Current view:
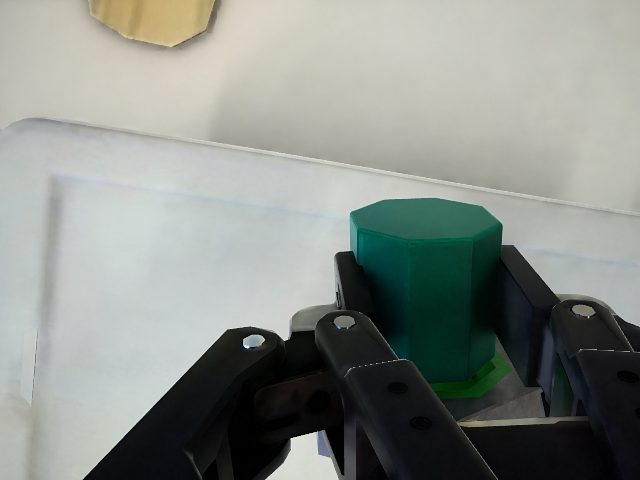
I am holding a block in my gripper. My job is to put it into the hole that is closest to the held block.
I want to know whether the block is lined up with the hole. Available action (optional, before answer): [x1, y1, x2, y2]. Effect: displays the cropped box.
[270, 160, 590, 480]
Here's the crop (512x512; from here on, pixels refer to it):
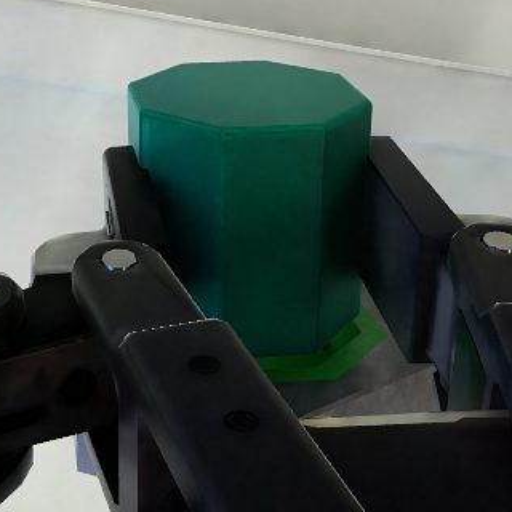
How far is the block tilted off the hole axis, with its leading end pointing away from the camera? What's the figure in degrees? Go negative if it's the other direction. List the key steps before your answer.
Leading end at (241, 302)
30 mm back along its center line: (244, 146)
If it were straight, that would be at (246, 141)
The difference has a component of 4.2 px towards the camera
At about 1.56 px/mm, that's 4.2 / 1.56 = 2.7 mm
Its rear end leans asin(2.7 / 30) = 5° that way, so its leading end points away from the camera
So: 5
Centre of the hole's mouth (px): (240, 316)
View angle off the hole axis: 65°
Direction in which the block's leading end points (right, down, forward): [0.03, 0.94, 0.34]
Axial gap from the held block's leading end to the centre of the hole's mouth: 3.4 mm
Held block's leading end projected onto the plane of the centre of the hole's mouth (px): (240, 320)
